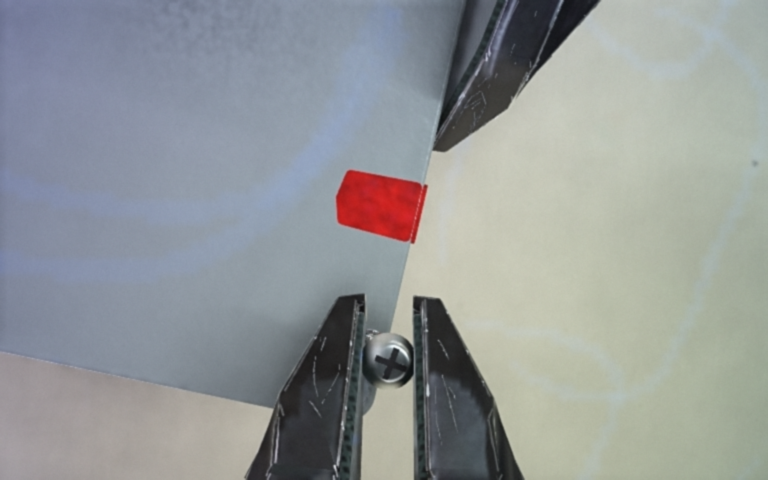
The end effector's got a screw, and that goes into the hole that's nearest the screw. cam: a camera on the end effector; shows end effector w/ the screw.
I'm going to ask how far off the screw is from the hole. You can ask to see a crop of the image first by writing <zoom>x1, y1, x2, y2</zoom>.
<zoom>240, 240, 460, 460</zoom>
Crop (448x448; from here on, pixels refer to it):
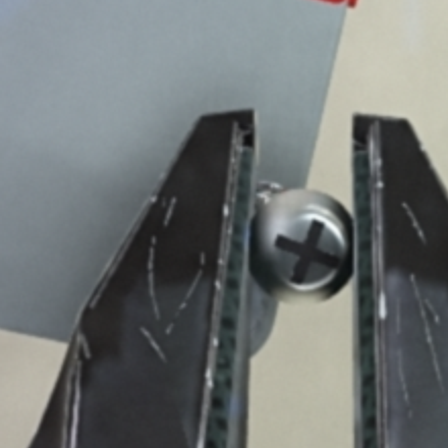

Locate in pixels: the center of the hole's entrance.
(208, 303)

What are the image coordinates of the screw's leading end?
(262, 207)

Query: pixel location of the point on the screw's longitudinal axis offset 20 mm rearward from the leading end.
(298, 243)

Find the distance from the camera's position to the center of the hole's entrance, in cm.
13.3 cm

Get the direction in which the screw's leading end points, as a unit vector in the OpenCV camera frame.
[-0.13, 0.01, 0.99]

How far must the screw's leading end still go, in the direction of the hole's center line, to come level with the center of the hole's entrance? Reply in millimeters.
Unclear from nearly end-on: about 0 to 13 mm. A look from the side would help.

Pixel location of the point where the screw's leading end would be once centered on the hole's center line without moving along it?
(210, 307)

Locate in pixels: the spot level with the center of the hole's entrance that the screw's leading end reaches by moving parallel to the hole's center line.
(260, 205)

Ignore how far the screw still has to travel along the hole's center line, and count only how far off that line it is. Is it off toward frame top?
Yes

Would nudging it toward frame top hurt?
Yes

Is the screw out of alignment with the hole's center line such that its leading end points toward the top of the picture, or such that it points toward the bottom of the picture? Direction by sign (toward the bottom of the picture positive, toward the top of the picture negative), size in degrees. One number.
0.3
